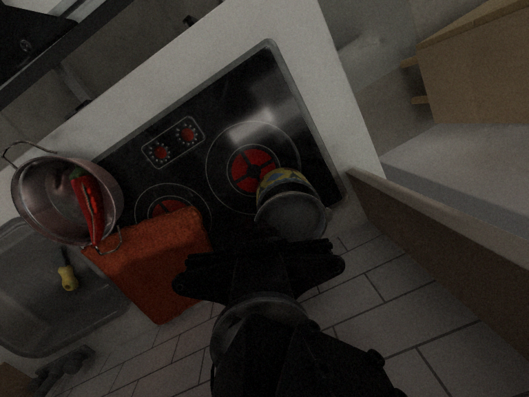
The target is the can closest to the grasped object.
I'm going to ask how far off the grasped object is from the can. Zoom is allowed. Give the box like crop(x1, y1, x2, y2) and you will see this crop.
crop(220, 130, 350, 260)
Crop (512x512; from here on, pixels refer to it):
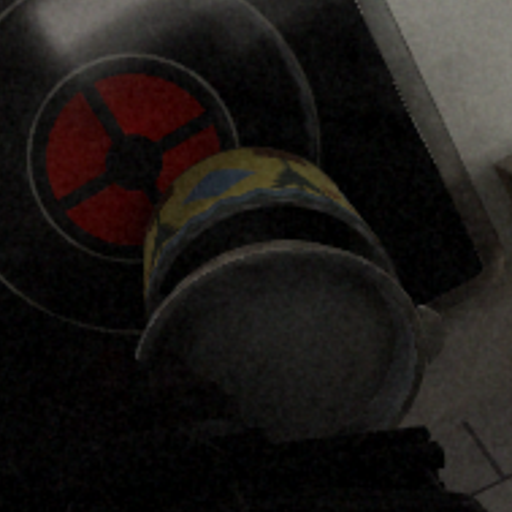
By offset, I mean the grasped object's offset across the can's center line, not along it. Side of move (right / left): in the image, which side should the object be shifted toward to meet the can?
Right
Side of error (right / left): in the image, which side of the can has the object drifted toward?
Left
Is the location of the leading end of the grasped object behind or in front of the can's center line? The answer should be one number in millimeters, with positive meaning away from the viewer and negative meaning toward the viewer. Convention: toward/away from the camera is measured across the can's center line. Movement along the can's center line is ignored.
0.4
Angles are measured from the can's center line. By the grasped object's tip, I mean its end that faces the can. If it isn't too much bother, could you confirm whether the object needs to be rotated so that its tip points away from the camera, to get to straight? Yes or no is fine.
Yes
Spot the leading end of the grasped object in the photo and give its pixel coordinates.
(273, 351)
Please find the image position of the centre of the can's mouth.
(275, 323)
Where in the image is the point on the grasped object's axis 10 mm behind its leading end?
(281, 378)
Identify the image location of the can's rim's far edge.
(309, 423)
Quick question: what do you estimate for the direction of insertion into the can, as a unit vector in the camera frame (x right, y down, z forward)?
[-0.04, -0.36, 0.93]
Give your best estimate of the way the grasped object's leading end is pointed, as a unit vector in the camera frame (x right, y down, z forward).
[-0.07, -0.50, 0.86]
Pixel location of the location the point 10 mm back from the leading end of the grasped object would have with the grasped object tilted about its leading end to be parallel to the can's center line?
(280, 372)
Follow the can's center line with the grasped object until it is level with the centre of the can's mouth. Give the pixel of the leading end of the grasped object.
(265, 328)
